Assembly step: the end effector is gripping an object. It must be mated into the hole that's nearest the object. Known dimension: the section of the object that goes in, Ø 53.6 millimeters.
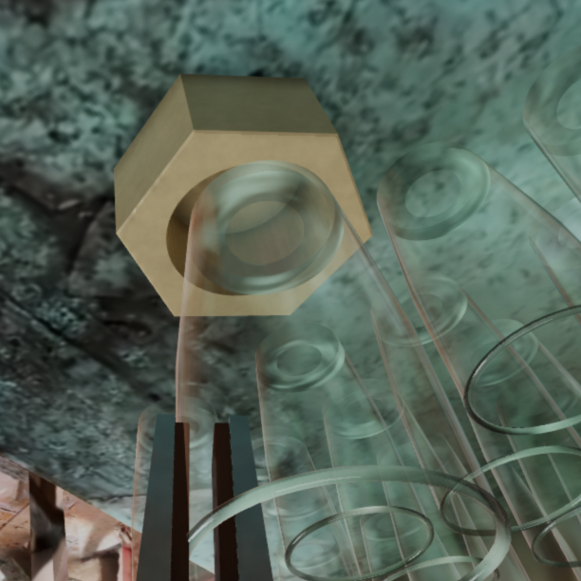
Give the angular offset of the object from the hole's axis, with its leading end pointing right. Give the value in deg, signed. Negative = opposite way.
3

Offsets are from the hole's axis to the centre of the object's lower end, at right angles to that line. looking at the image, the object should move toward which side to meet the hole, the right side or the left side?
the left side

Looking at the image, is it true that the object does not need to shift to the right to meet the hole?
Yes

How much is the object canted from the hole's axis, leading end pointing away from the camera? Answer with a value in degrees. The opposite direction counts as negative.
1

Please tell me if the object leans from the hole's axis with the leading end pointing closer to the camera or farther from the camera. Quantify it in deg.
1° farther

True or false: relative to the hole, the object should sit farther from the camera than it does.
True

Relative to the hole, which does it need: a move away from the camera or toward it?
away
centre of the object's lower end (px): [262, 222]
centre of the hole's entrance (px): [248, 235]
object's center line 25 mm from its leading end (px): [274, 275]
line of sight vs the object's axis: 37°
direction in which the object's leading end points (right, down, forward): [-0.04, -0.63, 0.77]
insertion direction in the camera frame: [-0.10, -0.63, 0.77]
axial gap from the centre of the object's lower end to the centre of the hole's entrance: 21.9 mm
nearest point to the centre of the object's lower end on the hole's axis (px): [260, 274]
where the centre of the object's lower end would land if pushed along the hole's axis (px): [249, 184]
